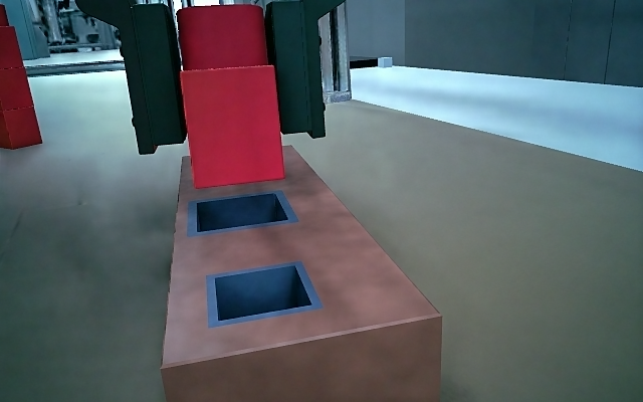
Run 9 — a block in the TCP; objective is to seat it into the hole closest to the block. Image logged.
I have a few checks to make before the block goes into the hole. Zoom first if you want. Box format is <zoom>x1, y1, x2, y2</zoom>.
<zoom>20, 0, 370, 350</zoom>
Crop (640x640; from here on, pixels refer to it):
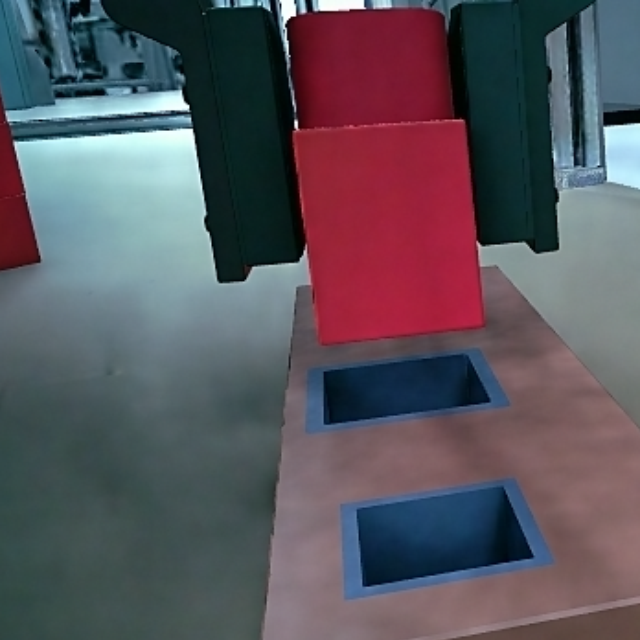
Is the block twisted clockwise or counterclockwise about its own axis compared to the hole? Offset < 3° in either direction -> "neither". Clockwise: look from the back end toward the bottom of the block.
neither
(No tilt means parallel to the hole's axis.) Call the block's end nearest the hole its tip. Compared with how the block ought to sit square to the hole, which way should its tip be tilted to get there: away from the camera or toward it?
Away from the camera
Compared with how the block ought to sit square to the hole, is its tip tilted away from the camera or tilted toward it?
Toward it
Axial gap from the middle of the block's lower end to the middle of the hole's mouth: 13.1 mm
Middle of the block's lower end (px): [399, 325]
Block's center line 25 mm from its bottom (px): [385, 201]
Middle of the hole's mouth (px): [402, 385]
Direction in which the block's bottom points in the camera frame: [0.08, 0.98, 0.19]
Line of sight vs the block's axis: 82°
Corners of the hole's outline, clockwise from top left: [323, 371], [466, 353], [491, 402], [323, 425]
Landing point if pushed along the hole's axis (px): [405, 386]
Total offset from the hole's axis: 0.9 mm
